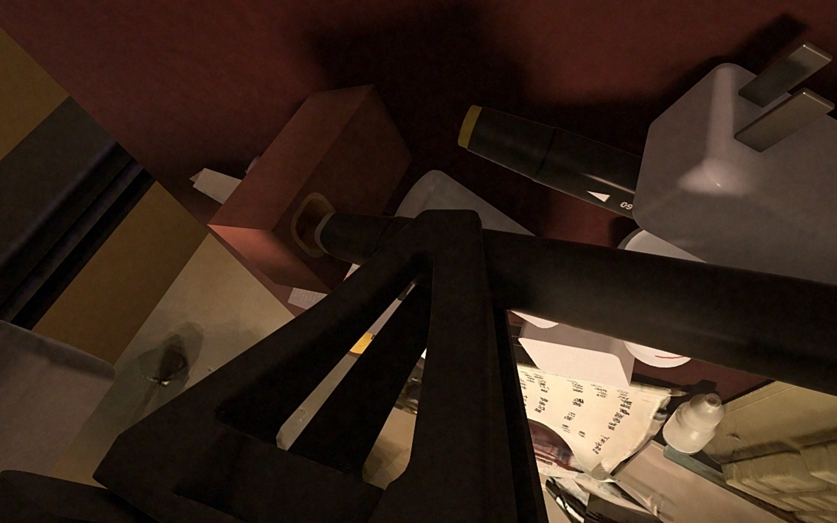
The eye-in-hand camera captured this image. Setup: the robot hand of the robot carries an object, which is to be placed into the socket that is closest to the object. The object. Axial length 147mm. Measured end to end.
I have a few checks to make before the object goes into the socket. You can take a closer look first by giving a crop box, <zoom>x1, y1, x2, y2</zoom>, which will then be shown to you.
<zoom>270, 150, 410, 290</zoom>
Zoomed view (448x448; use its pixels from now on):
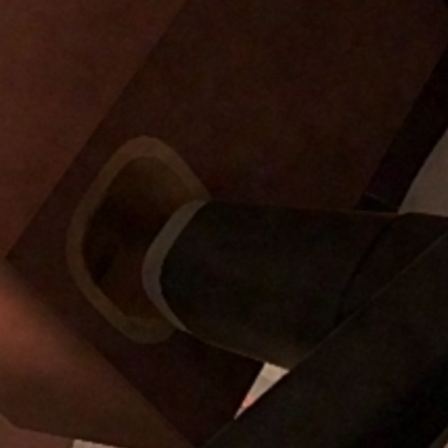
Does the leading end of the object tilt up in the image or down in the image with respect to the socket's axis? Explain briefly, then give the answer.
Leading end at (190, 266)
10 mm back along its center line: (267, 282)
If it were straight, that would be at (271, 273)
The difference has a component of 9.3 px down in the image
At about 11.27 px/mm, that's 9.3 / 11.27 = 0.8 mm
Its rear end leans asin(0.8 / 10) = 5° that way, so its leading end points up in the image
So: up
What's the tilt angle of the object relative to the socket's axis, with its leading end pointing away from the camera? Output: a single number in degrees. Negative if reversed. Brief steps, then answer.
Leading end at (190, 266)
10 mm back along its center line: (267, 282)
If it were straight, that would be at (271, 273)
The difference has a component of 2.8 px closer to the camera
At about 7.6 px/mm, that's 2.8 / 7.6 = 0.4 mm
Its rear end leans asin(0.4 / 10) = 2° that way, so its leading end points farther from the camera
So: 2
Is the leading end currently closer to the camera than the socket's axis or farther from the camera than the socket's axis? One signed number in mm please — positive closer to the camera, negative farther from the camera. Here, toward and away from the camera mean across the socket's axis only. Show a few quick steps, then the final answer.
Leading end at (190, 266), socket at (149, 241)
Gap along the axis ≈ 3.0 mm
Pushed straight in, it lands at (167, 263)
Its miss has a component of 19.6 px farther from the camera
Scale that way ≈ 7.98 px/mm
Offset = 19.6 / 7.98 = 2.5 mm
So: -2.5
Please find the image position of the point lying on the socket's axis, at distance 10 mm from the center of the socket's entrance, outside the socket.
(229, 248)
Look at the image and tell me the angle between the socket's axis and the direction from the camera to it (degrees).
43
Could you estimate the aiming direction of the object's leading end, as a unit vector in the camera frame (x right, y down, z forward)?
[-0.80, -0.18, 0.57]
